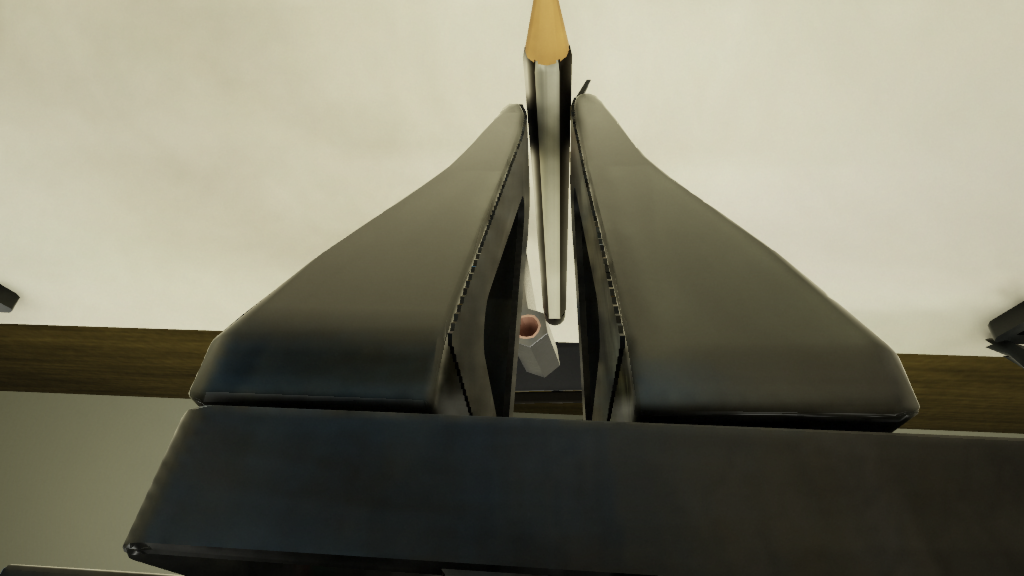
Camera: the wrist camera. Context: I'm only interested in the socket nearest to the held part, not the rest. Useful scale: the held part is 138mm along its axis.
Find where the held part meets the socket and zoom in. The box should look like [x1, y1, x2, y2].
[490, 260, 610, 380]
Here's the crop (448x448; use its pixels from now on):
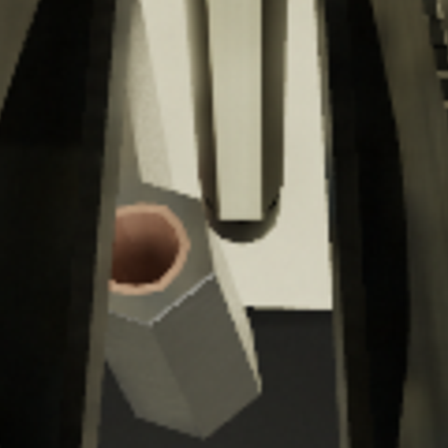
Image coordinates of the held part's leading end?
x=241, y=211
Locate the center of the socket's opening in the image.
x=138, y=248
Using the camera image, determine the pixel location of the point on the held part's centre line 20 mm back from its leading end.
x=239, y=132
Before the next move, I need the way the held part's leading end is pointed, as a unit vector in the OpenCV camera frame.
[0.08, 0.40, 0.91]
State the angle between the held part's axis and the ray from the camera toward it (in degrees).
21
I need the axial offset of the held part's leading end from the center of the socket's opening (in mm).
2.1
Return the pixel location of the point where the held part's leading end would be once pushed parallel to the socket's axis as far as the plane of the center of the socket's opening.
x=244, y=220
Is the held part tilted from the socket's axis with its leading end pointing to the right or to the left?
Left
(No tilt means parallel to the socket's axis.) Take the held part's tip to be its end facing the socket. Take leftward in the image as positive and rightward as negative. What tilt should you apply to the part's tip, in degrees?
-5°
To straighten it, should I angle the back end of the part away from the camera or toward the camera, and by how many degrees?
Away from the camera, 8 degrees
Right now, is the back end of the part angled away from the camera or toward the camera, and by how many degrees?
Toward the camera, 8 degrees
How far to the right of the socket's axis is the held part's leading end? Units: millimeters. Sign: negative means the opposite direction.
10.8
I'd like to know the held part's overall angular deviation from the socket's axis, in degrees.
10
